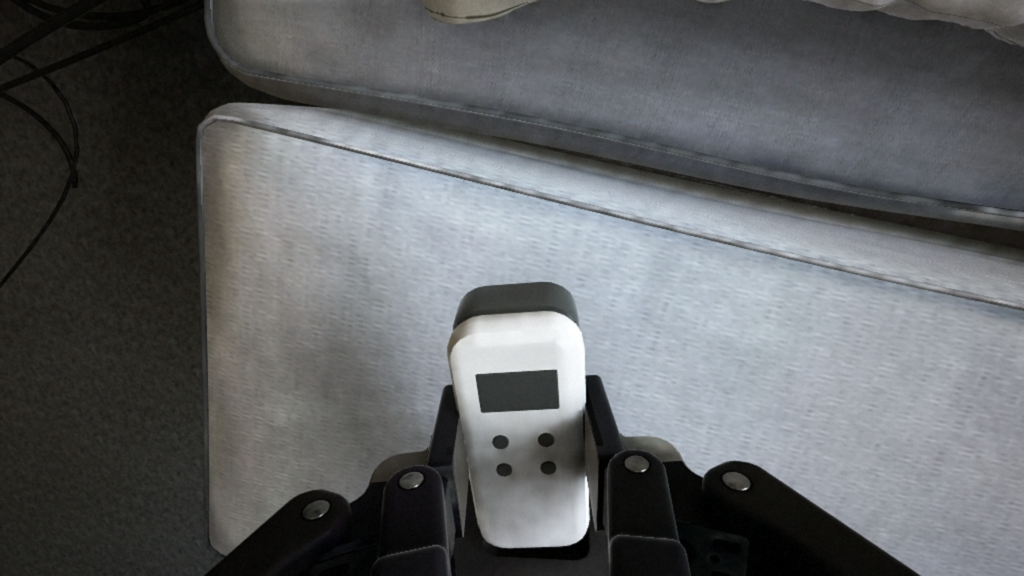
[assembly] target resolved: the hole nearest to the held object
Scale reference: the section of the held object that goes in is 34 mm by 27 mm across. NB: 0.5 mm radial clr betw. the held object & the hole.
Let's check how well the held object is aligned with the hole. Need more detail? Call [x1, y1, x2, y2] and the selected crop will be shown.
[330, 136, 770, 576]
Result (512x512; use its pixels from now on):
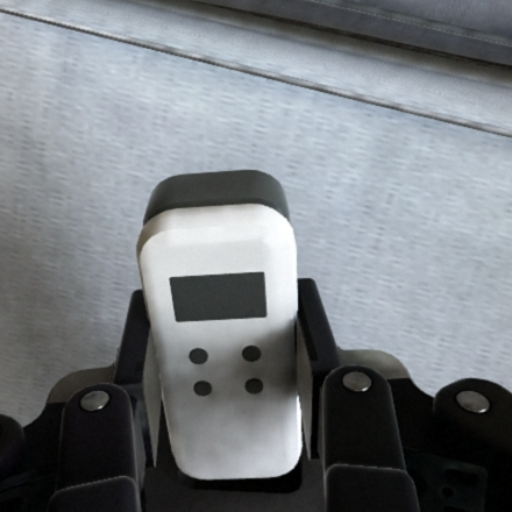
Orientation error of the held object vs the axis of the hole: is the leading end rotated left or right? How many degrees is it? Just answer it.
0°
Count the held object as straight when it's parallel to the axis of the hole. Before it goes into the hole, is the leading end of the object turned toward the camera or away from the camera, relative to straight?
toward
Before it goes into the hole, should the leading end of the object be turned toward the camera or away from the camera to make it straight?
away
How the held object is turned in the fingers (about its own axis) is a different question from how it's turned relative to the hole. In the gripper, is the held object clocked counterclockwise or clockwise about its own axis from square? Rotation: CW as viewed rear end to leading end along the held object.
clockwise
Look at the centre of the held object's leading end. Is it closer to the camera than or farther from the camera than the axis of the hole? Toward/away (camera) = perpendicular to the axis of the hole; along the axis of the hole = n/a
closer
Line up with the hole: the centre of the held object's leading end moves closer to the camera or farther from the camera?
farther
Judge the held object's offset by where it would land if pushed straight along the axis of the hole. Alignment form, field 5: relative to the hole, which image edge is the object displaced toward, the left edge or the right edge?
Left edge
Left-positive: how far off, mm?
1 mm
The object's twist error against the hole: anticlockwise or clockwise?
The twist error is anticlockwise.
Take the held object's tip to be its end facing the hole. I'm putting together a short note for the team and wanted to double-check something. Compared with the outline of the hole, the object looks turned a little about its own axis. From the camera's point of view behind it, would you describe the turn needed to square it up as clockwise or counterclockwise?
Clockwise
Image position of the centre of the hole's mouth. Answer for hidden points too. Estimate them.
(241, 443)
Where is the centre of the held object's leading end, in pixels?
(238, 440)
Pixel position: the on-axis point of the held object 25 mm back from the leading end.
(231, 375)
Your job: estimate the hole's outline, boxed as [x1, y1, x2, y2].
[175, 401, 303, 494]
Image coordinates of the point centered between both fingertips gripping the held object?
(224, 316)
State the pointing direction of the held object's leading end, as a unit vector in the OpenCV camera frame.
[0.09, 0.89, 0.44]
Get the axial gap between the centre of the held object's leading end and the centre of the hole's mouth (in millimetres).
6
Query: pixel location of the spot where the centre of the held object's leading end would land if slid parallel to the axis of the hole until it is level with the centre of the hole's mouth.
(239, 453)
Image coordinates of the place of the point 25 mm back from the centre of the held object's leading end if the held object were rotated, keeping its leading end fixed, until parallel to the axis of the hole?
(232, 381)
